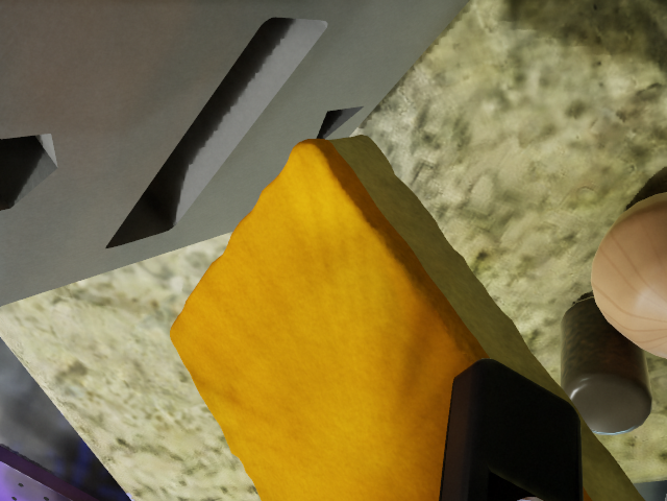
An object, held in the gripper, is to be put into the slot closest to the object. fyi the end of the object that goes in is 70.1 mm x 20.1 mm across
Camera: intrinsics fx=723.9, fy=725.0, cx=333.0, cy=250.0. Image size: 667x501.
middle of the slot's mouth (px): (210, 143)
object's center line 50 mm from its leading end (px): (380, 428)
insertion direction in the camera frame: [-0.61, -0.77, 0.18]
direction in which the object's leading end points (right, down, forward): [-0.55, -0.78, 0.30]
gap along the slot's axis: 22.3 mm
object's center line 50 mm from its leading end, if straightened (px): (393, 419)
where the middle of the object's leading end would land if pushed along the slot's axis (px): (196, 159)
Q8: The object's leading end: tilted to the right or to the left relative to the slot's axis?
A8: right
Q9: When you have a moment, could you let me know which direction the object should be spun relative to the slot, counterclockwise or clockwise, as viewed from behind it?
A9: Clockwise
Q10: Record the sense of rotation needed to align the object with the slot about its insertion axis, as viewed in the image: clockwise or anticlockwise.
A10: clockwise
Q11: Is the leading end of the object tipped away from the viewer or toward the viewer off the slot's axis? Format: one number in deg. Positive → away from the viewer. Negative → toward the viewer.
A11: 7
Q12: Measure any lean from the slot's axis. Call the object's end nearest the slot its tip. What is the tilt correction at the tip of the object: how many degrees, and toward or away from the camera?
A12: 7° toward the camera
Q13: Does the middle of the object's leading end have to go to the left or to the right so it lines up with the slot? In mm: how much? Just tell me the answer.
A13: right, 4.9 mm
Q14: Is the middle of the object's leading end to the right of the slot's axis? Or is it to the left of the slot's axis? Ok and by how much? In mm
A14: left, 4.9 mm
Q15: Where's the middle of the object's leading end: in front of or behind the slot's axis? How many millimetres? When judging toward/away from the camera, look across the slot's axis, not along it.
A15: behind, 2.7 mm
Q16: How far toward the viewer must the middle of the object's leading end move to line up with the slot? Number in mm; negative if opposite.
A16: 2.7
